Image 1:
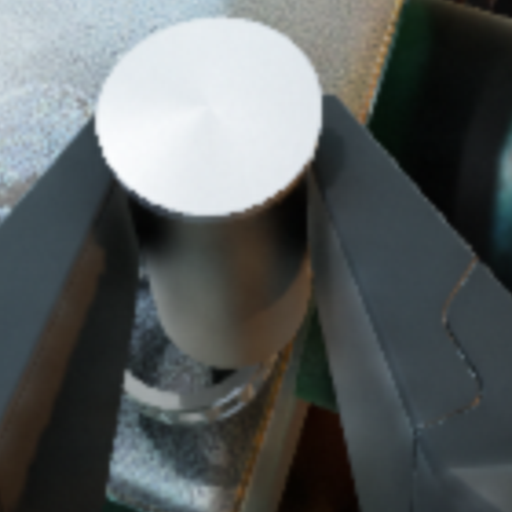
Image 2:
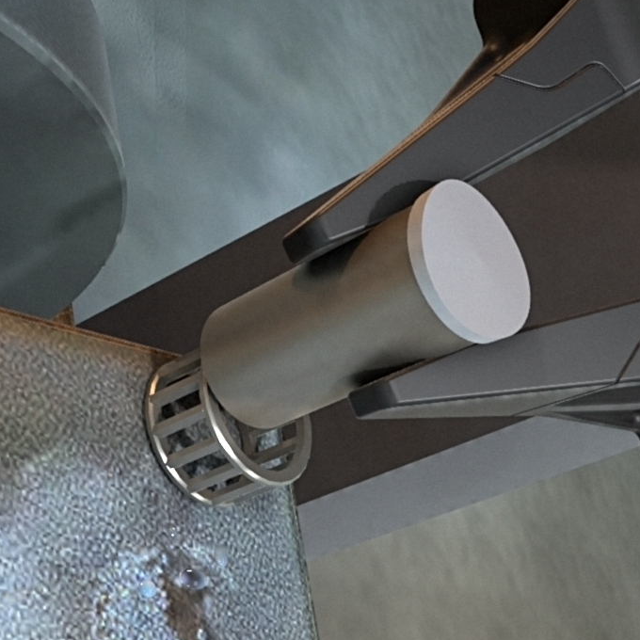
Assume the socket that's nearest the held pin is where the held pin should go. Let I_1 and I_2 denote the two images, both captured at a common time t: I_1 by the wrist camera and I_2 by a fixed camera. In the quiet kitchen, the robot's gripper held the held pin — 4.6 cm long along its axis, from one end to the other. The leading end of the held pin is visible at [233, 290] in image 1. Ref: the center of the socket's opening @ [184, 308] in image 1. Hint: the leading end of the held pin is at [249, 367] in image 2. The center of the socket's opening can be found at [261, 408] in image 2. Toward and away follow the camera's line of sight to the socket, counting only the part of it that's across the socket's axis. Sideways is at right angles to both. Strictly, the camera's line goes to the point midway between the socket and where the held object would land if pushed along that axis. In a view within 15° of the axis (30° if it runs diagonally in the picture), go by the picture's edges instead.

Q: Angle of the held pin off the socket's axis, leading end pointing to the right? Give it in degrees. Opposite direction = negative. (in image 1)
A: 1
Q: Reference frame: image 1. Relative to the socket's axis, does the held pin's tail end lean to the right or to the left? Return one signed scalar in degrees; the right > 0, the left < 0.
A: -1
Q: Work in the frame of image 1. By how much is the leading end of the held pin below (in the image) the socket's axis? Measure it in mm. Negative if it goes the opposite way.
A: -1.8
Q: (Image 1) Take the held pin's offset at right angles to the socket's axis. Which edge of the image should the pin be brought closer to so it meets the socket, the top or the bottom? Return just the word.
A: bottom
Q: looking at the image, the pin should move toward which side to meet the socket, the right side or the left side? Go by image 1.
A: the left side
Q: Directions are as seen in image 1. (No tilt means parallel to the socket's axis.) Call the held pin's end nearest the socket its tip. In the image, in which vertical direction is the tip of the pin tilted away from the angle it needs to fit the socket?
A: Down
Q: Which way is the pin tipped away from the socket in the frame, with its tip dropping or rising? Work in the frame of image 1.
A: dropping
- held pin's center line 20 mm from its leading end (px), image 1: [224, 223]
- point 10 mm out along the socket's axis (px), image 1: [177, 290]
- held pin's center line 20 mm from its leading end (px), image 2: [340, 323]
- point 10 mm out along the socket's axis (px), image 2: [310, 386]
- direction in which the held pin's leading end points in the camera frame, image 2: [-0.73, 0.22, 0.65]
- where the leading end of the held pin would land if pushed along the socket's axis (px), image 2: [239, 371]
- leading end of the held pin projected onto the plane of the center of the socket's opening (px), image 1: [233, 294]
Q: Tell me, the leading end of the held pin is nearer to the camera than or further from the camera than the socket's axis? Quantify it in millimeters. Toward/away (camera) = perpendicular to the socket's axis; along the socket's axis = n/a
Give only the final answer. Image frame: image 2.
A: 1.1 mm nearer
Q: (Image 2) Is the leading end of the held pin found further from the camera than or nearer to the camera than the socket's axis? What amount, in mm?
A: 1.1 mm nearer
